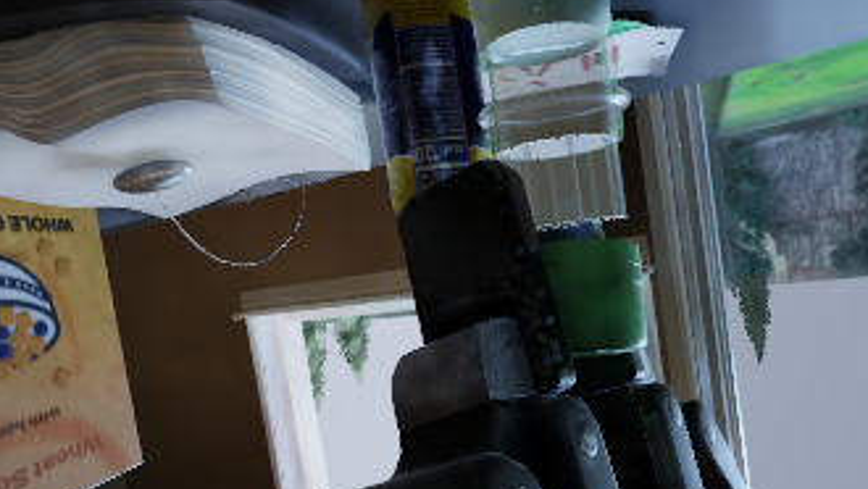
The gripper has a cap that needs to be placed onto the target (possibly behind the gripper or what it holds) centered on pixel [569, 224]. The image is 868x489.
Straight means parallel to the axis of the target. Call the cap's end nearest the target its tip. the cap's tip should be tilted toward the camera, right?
yes
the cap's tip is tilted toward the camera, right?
no
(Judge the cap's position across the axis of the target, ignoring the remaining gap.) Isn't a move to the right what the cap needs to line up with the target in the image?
Yes
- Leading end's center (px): [563, 256]
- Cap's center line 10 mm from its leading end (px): [569, 312]
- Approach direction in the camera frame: [-0.14, -0.99, -0.05]
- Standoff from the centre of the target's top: 5.3 mm
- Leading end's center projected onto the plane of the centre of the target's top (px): [559, 225]
